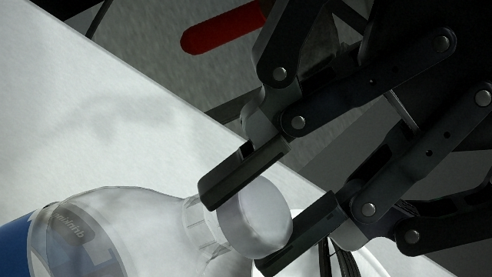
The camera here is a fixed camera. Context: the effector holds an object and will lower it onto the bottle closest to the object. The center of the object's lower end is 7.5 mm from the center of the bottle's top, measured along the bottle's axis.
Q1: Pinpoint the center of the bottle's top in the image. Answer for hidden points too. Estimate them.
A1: [220, 219]
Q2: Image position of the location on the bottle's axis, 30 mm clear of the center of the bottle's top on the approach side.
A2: [288, 189]
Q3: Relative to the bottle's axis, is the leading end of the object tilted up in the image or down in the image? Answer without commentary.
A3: Down
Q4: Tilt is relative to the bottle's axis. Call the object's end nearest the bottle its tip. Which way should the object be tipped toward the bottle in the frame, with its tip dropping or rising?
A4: rising
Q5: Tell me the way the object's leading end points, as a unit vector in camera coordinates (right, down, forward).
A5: [-0.72, 0.41, 0.56]
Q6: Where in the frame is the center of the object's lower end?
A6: [242, 222]
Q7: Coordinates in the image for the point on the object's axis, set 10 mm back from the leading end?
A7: [262, 212]
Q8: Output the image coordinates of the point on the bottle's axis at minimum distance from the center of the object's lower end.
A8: [237, 211]
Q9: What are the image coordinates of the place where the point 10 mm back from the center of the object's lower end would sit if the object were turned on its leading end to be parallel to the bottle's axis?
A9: [265, 213]
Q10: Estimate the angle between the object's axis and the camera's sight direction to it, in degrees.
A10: 55°
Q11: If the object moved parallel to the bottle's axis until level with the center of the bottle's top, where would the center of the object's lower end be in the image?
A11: [226, 230]
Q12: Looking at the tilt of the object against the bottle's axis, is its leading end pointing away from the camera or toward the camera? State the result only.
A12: Away
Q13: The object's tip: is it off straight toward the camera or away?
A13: Away, by 8°.
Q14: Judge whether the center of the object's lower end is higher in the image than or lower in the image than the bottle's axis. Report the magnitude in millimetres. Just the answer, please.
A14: Lower, 4.4 mm
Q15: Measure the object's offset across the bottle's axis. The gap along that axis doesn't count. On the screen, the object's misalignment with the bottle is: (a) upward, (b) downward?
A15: (b) downward
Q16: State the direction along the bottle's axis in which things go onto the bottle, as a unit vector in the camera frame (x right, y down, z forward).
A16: [-0.82, 0.37, 0.43]
